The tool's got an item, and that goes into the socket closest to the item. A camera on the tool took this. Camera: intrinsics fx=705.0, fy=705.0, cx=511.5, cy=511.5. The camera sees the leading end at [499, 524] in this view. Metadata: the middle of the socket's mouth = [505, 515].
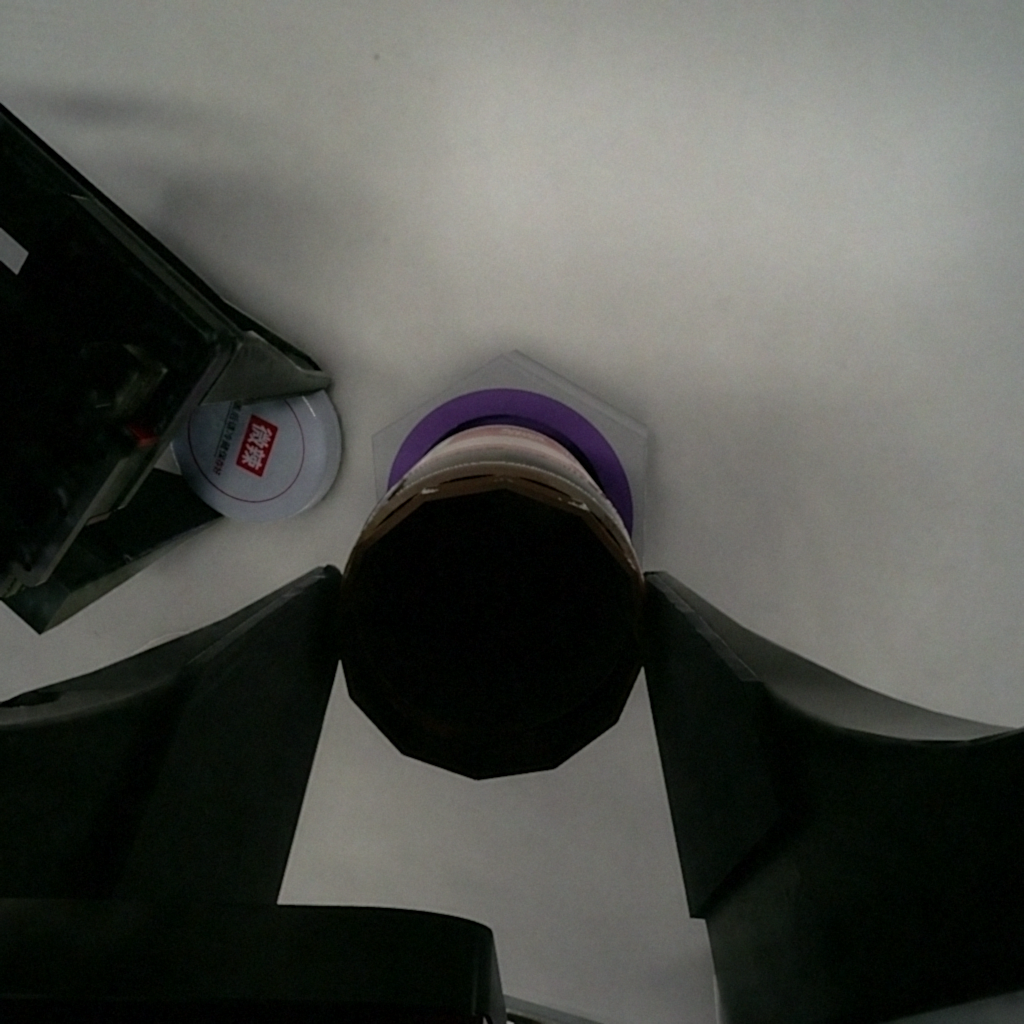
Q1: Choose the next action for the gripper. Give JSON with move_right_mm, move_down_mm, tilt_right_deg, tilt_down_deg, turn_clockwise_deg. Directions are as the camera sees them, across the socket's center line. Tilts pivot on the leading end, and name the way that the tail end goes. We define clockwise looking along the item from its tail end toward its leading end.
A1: {"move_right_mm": -0.6, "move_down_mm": 0.4, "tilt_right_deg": -11, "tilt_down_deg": 6, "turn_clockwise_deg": 0}

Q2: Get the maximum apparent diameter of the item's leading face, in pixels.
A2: 189 px

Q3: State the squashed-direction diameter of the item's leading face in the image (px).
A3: 184 px

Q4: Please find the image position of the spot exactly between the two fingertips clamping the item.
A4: [493, 555]

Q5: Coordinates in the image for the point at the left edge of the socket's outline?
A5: [409, 509]

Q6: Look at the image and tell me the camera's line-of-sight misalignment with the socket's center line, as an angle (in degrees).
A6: 20°

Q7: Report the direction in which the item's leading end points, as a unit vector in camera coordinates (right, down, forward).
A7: [0.00, -0.19, 0.98]

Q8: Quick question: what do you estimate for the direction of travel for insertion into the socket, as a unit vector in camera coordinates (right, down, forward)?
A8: [0.19, -0.27, 0.94]

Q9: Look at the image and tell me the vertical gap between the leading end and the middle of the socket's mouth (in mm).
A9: 11.8 mm

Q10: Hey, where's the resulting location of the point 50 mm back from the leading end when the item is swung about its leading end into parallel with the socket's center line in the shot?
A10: [456, 584]

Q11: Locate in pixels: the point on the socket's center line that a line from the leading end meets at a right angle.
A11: [497, 525]
